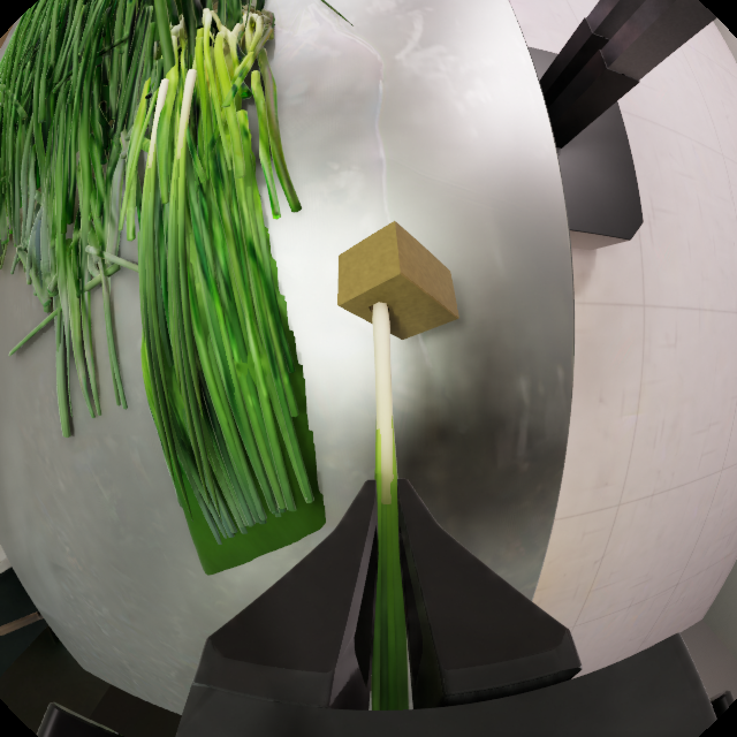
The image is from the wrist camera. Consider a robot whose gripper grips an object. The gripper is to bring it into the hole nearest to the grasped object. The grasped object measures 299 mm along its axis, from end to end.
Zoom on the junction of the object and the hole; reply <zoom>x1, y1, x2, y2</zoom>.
<zoom>310, 260, 430, 380</zoom>
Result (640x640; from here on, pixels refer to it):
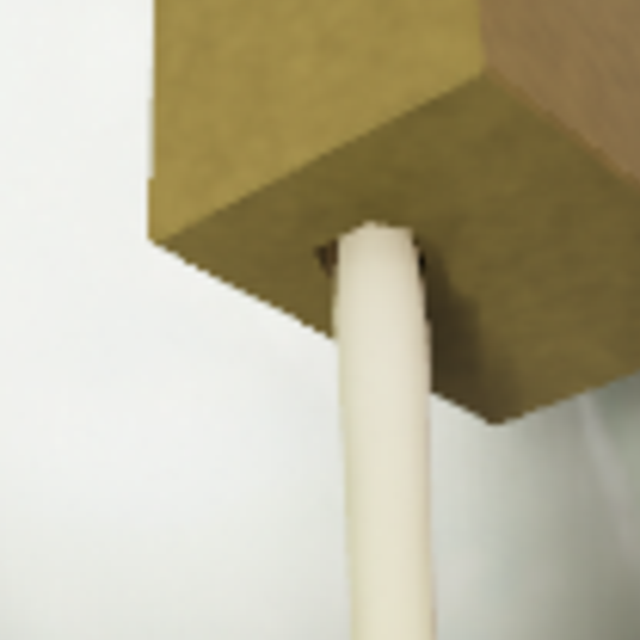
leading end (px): (377, 231)
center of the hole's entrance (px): (370, 258)
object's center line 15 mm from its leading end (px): (384, 407)
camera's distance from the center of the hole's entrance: 14.3 cm
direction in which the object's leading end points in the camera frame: [-0.02, -0.93, 0.38]
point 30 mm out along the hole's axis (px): (388, 619)
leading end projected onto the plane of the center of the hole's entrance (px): (376, 219)

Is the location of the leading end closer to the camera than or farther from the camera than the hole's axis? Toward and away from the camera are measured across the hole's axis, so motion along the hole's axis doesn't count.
closer

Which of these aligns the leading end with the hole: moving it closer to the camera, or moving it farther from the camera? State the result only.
farther

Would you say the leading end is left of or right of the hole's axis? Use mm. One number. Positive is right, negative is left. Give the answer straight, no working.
0.6

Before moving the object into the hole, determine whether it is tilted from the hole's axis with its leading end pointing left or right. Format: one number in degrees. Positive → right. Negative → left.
1

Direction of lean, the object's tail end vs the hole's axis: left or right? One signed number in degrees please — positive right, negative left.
-1

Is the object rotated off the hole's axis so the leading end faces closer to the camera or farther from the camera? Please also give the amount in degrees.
1° farther
